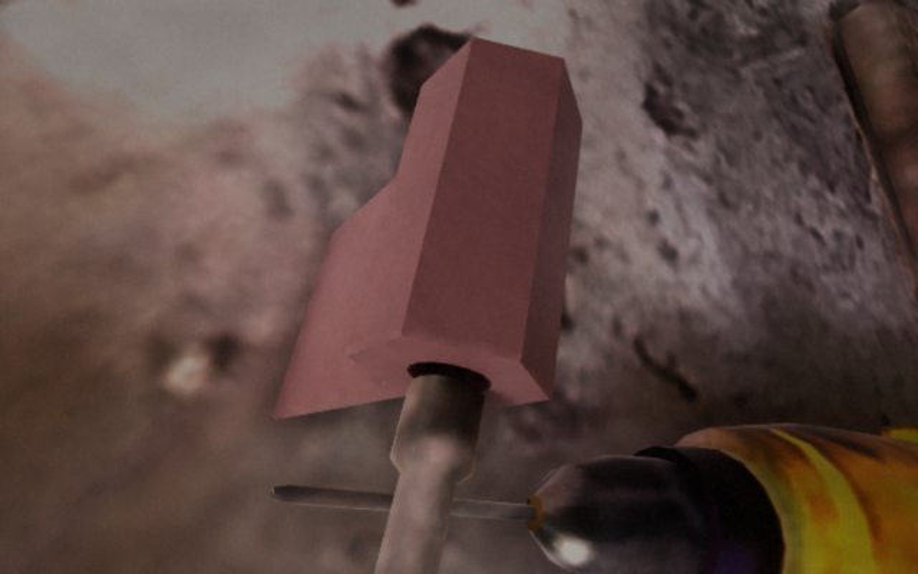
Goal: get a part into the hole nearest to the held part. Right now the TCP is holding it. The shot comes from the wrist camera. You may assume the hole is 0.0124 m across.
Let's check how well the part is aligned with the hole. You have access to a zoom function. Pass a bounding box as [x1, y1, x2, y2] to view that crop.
[330, 274, 630, 574]
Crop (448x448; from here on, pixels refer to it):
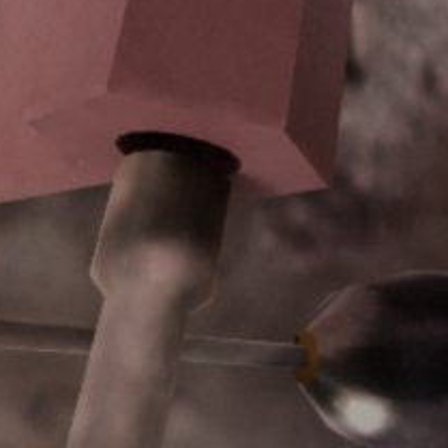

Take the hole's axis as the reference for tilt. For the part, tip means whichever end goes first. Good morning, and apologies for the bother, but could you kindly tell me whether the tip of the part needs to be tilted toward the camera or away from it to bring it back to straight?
Toward

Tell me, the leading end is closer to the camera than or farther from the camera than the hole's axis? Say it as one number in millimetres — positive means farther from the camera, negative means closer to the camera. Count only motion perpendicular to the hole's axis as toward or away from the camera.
+5

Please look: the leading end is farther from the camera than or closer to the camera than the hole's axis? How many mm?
5 mm farther

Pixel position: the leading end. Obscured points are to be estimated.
(175,178)

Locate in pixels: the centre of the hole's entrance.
(178,155)

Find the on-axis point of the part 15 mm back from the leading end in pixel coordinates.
(142,325)

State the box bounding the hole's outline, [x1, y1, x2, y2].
[114, 131, 241, 176]

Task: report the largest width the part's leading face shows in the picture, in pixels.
115

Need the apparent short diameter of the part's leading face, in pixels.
48

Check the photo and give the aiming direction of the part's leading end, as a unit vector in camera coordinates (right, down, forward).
[0.19, -0.80, 0.57]

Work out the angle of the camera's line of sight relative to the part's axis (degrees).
66

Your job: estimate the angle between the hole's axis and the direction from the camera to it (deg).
73

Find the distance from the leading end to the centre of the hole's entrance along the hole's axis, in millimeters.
1

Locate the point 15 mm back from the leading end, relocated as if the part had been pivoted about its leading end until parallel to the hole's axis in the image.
(145,331)

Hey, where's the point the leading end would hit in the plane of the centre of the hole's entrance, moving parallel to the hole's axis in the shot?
(177,168)
